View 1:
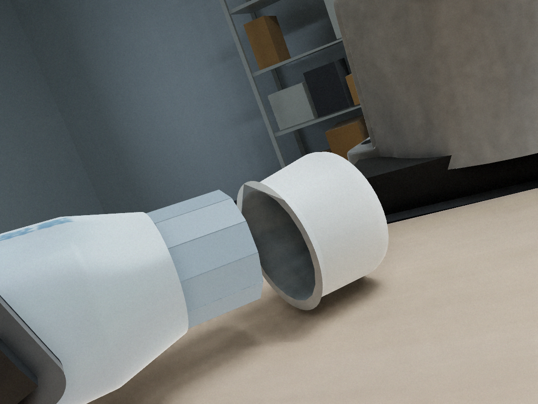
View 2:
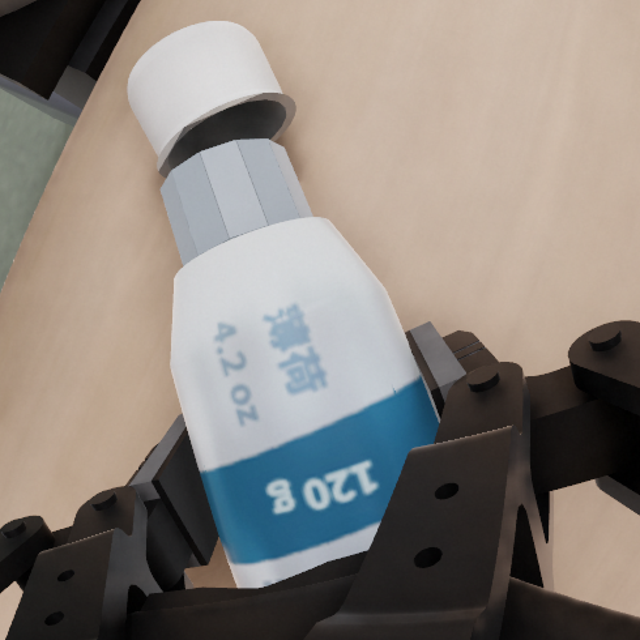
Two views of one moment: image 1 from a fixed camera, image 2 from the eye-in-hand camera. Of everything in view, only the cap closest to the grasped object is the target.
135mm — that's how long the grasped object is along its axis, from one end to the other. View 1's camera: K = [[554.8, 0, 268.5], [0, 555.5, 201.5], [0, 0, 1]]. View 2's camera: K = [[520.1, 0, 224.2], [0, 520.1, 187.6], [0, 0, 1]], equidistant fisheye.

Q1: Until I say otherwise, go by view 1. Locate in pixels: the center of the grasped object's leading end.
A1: [235, 245]

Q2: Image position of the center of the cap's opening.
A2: [276, 246]

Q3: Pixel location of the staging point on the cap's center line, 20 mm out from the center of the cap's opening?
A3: [216, 278]

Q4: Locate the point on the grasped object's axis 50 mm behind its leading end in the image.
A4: [52, 311]

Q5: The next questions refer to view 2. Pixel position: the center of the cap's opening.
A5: [228, 140]

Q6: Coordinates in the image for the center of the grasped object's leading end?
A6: [224, 174]

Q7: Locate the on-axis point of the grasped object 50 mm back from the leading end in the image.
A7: [294, 370]

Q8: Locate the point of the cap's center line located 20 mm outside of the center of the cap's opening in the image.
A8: [261, 206]

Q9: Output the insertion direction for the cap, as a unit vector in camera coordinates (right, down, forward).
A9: [-0.41, -0.85, 0.32]

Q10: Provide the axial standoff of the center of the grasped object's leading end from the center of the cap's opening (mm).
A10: 10 mm

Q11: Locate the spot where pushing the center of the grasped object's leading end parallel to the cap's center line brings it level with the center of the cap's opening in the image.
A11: [208, 143]

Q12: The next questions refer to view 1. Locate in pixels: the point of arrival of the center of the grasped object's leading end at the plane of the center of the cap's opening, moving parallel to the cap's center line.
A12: [263, 231]

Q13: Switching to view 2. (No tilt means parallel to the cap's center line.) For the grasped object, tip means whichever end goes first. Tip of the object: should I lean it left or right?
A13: Left.

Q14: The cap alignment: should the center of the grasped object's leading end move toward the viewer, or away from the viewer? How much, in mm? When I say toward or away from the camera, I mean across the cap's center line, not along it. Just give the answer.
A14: Away, 4 mm

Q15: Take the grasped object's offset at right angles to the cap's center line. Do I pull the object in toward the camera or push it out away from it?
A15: Push it out away from the camera, 4 mm.

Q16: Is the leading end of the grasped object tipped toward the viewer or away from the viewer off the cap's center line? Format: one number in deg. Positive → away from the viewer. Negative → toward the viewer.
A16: +5

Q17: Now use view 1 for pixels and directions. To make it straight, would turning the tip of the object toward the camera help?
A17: No

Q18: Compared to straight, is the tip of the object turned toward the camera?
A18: Yes
